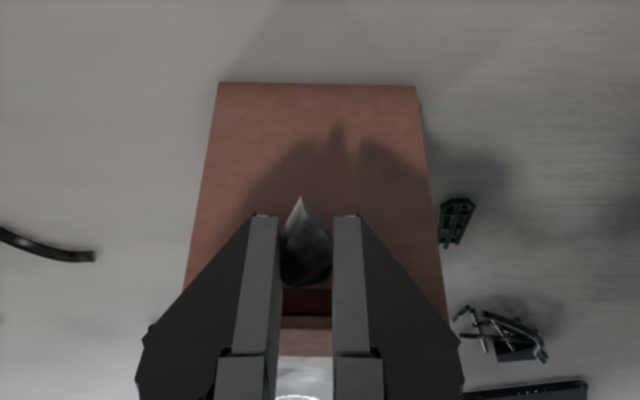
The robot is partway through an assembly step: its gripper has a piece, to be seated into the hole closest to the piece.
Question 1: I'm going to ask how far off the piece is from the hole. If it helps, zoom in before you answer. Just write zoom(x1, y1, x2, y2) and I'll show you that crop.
zoom(210, 190, 380, 360)
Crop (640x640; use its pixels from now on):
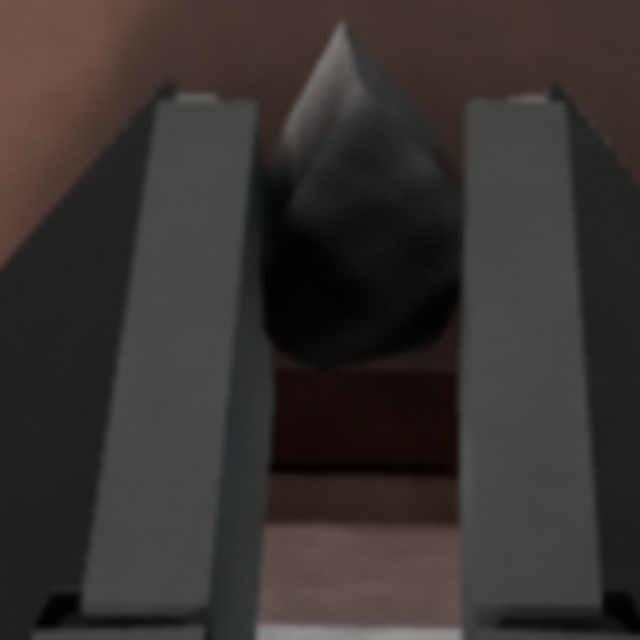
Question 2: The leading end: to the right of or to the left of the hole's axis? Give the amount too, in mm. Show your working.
Leading end at (357, 333), hole at (351, 422)
Gap along the axis ≈ 12.0 mm
Pushed straight in, it lands at (357, 416)
Its miss has a component of 6.1 px to the right
Scale that way ≈ 14.04 px/mm
Offset = 6.1 / 14.04 = 0.4 mm
So: 0.4 mm right
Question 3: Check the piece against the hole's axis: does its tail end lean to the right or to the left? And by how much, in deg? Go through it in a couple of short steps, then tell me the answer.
Leading end at (357, 333)
20 mm back along its center line: (361, 113)
If it were straight, that would be at (358, 168)
The difference has a component of 2.6 px to the right
At about 16.7 px/mm, that's 2.6 / 16.7 = 0.2 mm
Its tail end leans asin(0.2 / 20) = 1° that way, so its leading end points to the left
So: 1 degree right
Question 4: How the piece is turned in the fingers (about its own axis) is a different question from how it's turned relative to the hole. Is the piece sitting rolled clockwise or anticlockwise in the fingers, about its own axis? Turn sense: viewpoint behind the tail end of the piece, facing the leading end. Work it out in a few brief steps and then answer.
Across its leading end, its midline runs from (283, 343) to (431, 324)
Square in the fingers, that would run from (282, 332) to (432, 335)
So it's rolled about 11° anticlockwise
So: anticlockwise
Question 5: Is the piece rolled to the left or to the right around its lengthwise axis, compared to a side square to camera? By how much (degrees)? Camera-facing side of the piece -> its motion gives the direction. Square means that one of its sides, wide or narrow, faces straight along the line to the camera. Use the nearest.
10 degrees right
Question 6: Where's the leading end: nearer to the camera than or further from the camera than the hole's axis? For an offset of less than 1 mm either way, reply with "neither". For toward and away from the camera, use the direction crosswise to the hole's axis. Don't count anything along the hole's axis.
neither
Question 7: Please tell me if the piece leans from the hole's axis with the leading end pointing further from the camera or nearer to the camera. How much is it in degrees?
12 degrees nearer
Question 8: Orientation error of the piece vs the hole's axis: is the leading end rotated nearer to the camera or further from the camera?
nearer
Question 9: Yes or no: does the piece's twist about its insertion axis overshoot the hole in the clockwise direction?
No
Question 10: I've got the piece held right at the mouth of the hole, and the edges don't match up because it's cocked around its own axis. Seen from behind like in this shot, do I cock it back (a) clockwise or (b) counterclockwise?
a
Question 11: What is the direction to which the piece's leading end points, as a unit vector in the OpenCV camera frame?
[-0.03, 0.76, 0.65]
